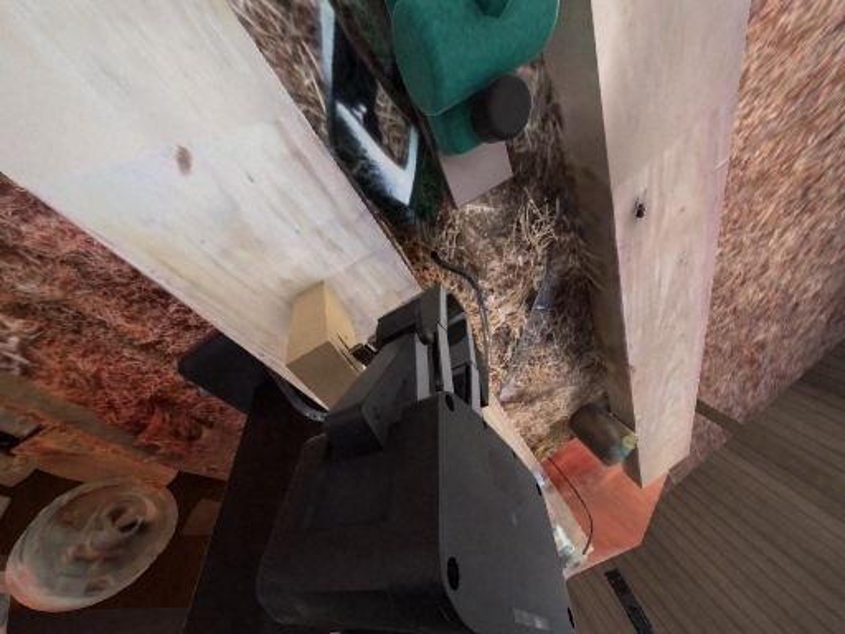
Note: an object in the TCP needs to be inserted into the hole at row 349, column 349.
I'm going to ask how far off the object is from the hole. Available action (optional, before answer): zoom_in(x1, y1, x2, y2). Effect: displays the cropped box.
zoom_in(300, 240, 500, 440)
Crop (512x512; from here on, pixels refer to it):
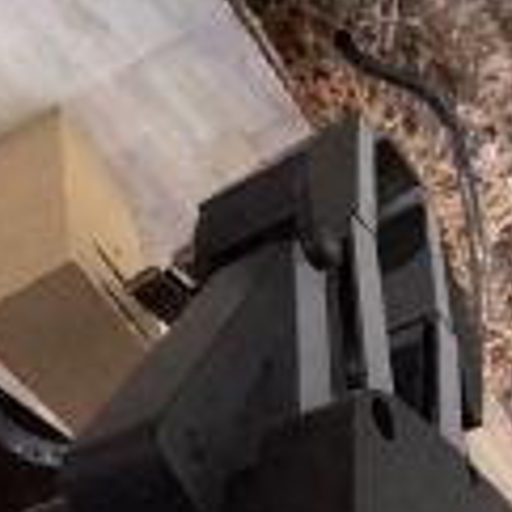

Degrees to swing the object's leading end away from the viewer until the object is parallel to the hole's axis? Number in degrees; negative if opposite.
-21

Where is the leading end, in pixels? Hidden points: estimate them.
(156, 313)

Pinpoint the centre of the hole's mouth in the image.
(124, 283)

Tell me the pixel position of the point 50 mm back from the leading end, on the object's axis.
(304, 226)

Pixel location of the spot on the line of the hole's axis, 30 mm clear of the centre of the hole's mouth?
(219, 228)

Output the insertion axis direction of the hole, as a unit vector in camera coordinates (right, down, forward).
[-0.86, 0.50, -0.08]

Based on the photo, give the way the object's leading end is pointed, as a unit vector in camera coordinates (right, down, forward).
[-0.82, 0.49, 0.29]

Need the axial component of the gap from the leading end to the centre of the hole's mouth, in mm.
3.5 mm

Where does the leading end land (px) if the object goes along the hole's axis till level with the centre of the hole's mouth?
(145, 319)

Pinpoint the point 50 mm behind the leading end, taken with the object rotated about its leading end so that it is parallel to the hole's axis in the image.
(312, 222)
